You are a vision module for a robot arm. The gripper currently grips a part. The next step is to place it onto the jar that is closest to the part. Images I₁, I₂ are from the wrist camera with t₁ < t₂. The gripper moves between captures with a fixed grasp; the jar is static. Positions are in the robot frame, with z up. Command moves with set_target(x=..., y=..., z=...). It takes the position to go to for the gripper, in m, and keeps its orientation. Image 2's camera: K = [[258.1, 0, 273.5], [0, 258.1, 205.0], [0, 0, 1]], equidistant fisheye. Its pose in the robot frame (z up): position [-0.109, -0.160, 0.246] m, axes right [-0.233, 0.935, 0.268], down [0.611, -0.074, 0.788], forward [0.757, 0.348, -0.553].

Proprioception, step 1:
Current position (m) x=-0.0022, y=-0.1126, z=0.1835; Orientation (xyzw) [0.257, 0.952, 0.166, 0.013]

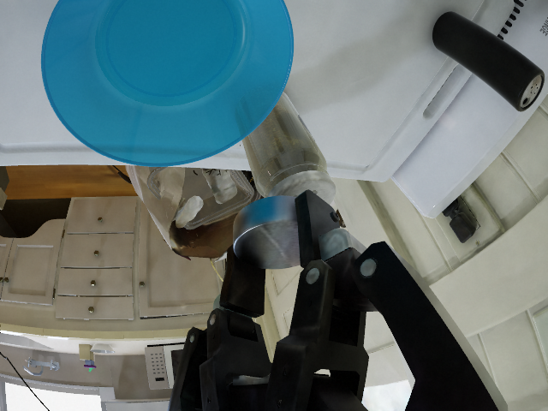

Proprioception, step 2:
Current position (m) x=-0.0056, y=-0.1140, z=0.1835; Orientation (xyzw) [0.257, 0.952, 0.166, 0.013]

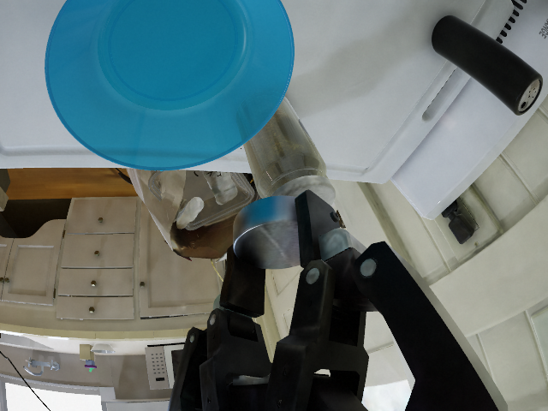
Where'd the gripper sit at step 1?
x=-0.0022, y=-0.1126, z=0.1835
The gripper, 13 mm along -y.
set_target(x=-0.0056, y=-0.1270, z=0.1835)
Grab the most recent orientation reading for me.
[0.257, 0.952, 0.166, 0.013]
